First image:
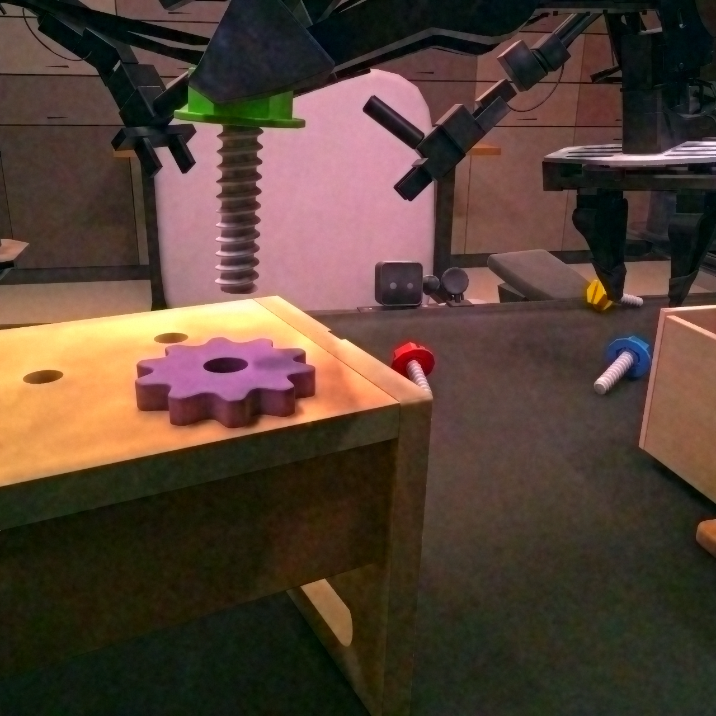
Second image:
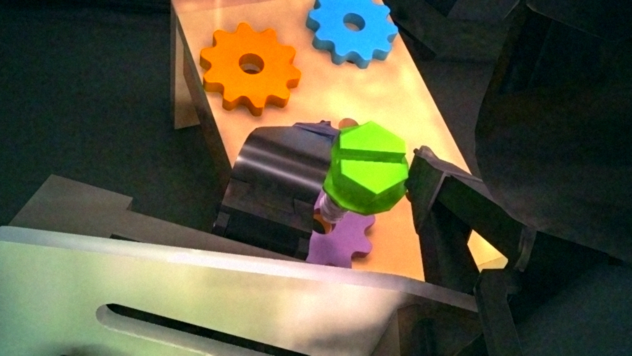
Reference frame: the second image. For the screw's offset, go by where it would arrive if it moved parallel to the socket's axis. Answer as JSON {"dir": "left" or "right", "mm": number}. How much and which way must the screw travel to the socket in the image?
{"dir": "right", "mm": 1.5}
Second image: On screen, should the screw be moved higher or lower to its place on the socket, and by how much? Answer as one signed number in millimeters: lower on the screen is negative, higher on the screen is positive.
+4.9 mm
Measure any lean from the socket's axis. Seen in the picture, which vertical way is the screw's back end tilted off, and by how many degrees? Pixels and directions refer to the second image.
Down, 3.6°
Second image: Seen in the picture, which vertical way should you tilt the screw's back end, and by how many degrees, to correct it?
Up, 3.6°
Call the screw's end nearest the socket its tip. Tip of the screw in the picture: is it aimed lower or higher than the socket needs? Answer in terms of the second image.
higher
